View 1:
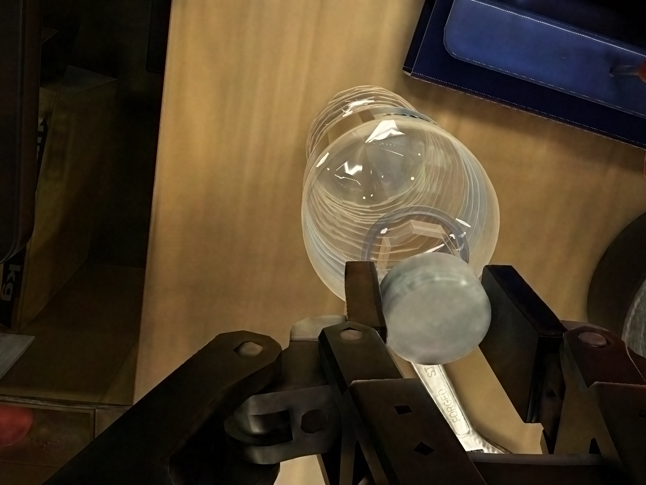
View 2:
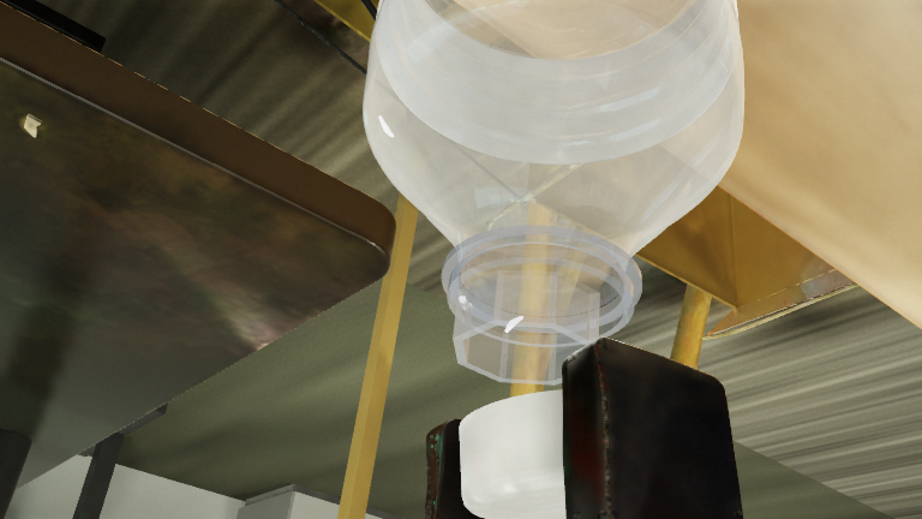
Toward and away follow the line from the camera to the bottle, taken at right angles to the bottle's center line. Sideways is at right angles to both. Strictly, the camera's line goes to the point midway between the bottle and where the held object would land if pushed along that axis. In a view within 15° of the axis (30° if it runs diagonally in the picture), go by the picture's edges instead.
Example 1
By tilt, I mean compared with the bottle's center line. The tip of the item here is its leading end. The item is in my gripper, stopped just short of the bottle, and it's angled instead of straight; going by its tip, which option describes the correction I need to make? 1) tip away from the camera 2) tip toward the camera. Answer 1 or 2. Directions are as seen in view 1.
1
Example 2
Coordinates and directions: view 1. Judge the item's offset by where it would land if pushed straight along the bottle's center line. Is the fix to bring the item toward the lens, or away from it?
Toward the lens, 4.7 mm.
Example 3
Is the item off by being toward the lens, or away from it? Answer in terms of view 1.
Away from the lens, 4.7 mm.
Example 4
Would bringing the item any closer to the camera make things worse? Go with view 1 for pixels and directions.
No
